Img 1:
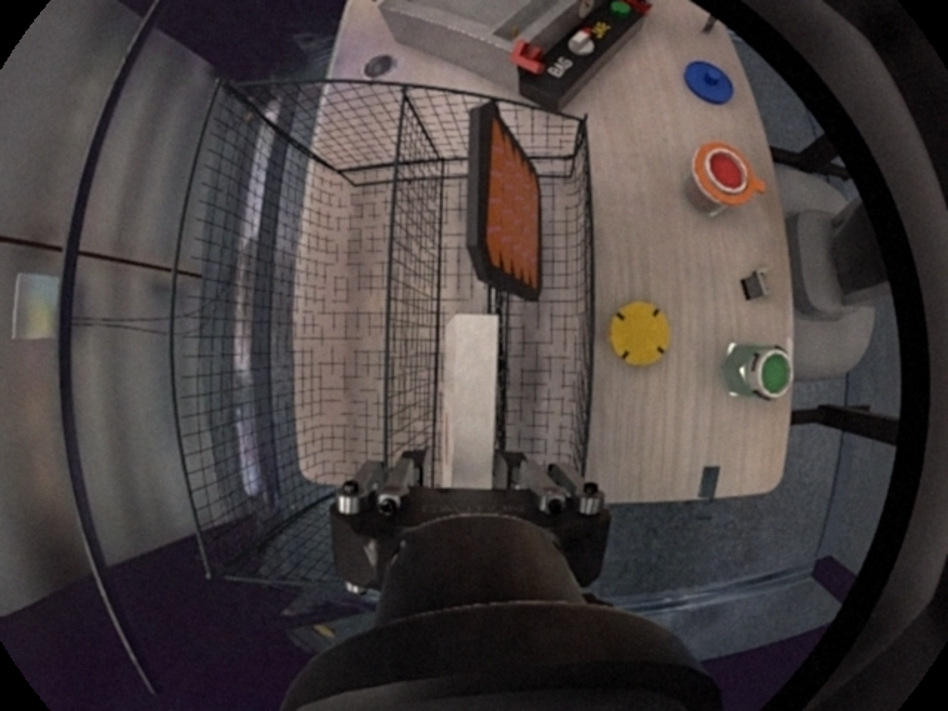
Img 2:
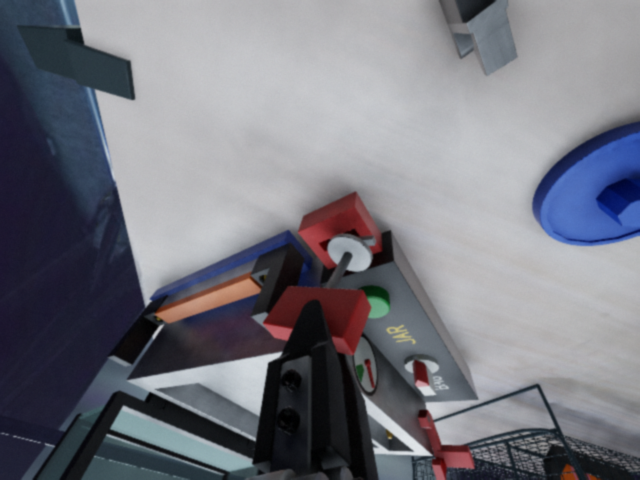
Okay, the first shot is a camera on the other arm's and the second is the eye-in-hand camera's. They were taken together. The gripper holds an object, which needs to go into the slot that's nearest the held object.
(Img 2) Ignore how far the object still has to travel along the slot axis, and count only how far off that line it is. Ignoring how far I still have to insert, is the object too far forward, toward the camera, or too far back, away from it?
It's too far forward.

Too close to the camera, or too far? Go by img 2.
Too close.

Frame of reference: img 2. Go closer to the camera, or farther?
Farther.

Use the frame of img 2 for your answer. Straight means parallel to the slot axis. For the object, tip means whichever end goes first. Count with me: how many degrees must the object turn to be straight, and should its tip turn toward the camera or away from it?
3 degrees, away from the camera.

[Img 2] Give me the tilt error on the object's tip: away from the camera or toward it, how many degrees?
Toward the camera, 3°

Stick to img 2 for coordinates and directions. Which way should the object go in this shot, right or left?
It should go left.

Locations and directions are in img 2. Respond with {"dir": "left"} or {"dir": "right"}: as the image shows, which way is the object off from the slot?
{"dir": "right"}

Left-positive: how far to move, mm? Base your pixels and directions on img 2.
11.1 mm

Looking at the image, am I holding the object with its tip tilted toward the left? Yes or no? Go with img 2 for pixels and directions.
No

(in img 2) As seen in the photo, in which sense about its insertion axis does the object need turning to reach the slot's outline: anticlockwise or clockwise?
anticlockwise

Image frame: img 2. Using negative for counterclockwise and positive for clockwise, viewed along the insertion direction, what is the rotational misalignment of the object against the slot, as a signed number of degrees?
+7°
